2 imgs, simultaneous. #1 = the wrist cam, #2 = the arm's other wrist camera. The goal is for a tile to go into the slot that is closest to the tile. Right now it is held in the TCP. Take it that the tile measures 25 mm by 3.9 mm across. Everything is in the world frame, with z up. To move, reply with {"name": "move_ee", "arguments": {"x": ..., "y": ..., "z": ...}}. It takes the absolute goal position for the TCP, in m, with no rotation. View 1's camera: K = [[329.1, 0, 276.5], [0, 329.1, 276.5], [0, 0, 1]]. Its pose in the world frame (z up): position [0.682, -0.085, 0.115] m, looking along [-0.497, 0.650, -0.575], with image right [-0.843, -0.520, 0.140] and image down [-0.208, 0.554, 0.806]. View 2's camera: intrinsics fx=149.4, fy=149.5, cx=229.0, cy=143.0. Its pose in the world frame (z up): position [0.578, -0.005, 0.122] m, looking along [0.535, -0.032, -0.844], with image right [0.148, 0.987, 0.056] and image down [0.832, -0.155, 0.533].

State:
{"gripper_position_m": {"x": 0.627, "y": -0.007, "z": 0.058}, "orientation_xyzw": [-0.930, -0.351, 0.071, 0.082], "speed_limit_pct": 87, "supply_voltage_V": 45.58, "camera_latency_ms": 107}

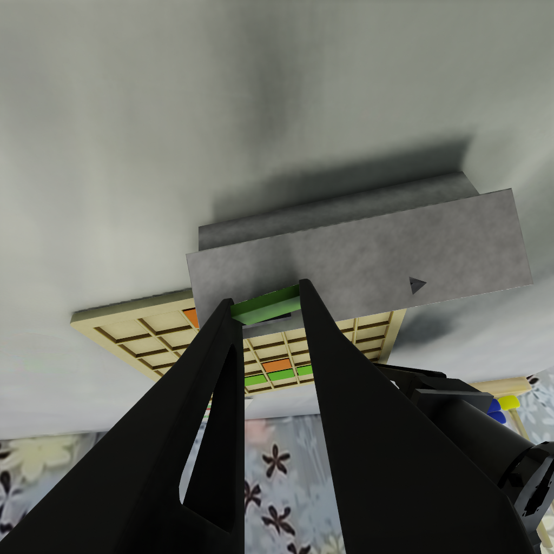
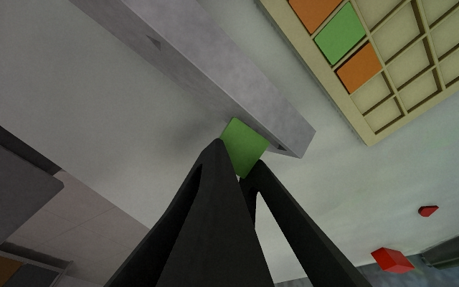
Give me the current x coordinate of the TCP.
0.627 m
